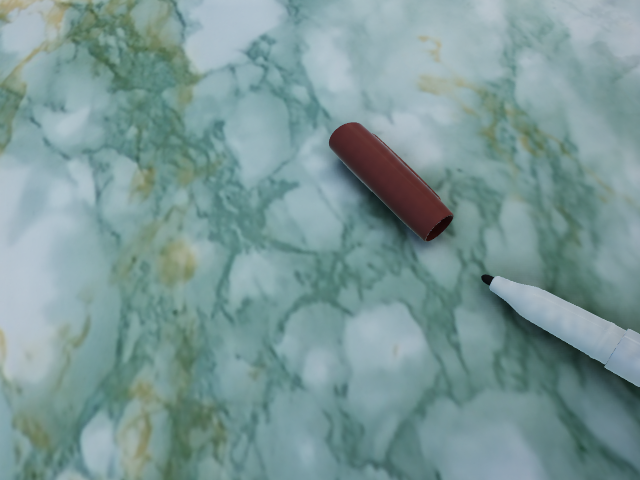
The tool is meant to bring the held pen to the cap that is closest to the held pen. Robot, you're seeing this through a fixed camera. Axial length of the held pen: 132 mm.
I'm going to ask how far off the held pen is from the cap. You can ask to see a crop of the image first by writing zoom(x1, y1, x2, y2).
zoom(400, 120, 620, 340)
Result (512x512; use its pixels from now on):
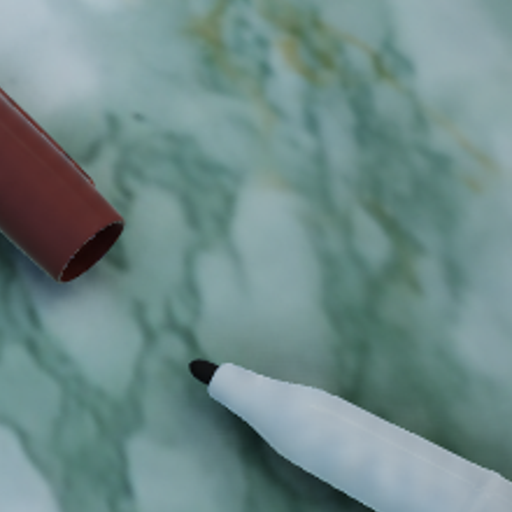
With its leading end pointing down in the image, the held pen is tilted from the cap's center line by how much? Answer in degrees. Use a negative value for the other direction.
17
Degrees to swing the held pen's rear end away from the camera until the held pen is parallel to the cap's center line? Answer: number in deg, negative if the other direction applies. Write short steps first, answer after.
If it were straight, the held pen would be seen about 83° from end-on
It's seen about 74° from end-on
Its rear end leans 83 - 74 = 9° toward the camera, so its leading end points away from the camera
So: 9
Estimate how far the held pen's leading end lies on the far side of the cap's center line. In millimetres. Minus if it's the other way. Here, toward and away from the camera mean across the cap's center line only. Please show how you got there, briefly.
Leading end at [189, 363], cap at [91, 252]
Gap along the axis ≈ 16.2 mm
Pushed straight in, it lands at [88, 263]
Its miss has a component of 5.8 px away from the camera
Scale that way ≈ 2.18 px/mm
Offset = 5.8 / 2.18 = 2.7 mm
So: 2.7
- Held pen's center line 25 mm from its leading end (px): [419, 485]
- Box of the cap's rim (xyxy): [61, 222, 122, 281]
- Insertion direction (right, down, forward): [-0.59, -0.70, 0.40]
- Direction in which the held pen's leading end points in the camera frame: [-0.69, -0.43, 0.57]
